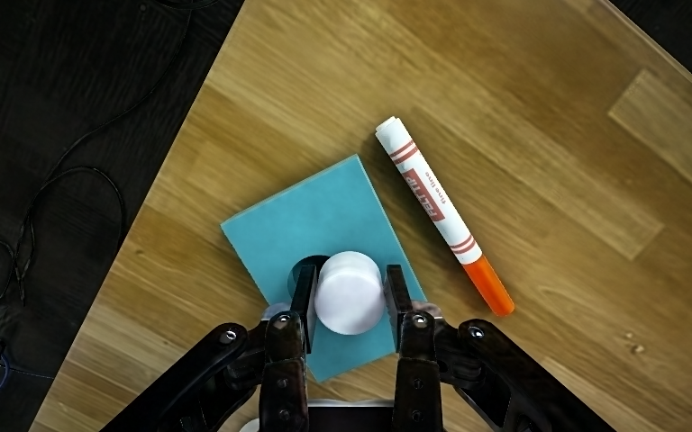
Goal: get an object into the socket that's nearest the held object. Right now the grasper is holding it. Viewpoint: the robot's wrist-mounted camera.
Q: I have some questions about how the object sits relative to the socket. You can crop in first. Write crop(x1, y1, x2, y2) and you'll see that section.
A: crop(240, 200, 440, 400)
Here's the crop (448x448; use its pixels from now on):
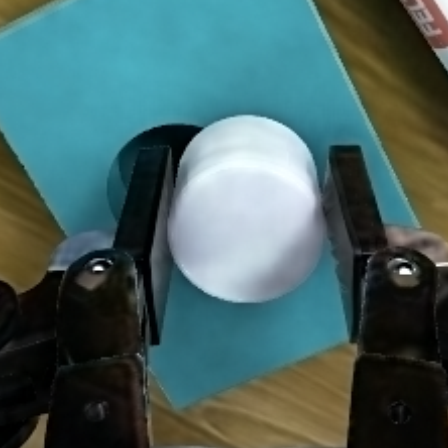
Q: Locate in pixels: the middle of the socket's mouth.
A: (179, 192)
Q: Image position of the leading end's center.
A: (247, 180)
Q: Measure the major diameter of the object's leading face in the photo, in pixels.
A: 139 px
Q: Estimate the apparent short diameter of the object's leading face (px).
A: 127 px
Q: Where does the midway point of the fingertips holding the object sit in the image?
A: (246, 179)
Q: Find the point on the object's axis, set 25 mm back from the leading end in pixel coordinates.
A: (246, 234)
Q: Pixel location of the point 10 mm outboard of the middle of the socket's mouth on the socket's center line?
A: (175, 212)
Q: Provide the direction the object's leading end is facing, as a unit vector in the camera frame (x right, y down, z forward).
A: [0.02, -0.25, 0.97]
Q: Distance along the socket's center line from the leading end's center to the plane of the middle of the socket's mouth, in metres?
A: 0.001 m
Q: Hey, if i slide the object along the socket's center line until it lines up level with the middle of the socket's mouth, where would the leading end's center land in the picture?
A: (247, 178)
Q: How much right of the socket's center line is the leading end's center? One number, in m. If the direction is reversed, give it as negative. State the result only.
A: 0.016
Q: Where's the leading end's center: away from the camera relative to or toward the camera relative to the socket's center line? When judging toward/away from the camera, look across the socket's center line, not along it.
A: toward
